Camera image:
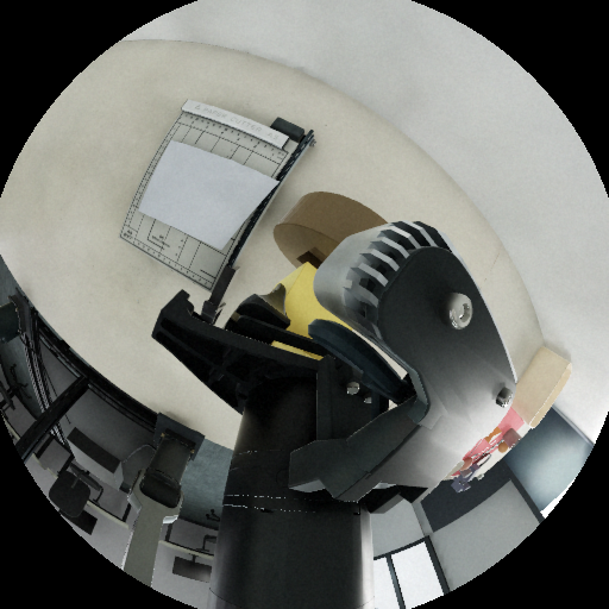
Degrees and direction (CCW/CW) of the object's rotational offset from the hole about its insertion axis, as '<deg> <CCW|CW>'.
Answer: 3 CW
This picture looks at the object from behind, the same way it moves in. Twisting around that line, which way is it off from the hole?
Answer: Clockwise.
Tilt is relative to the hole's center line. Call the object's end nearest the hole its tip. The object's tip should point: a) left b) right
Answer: b
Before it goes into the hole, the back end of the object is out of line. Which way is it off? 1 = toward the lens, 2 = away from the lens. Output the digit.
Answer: 1
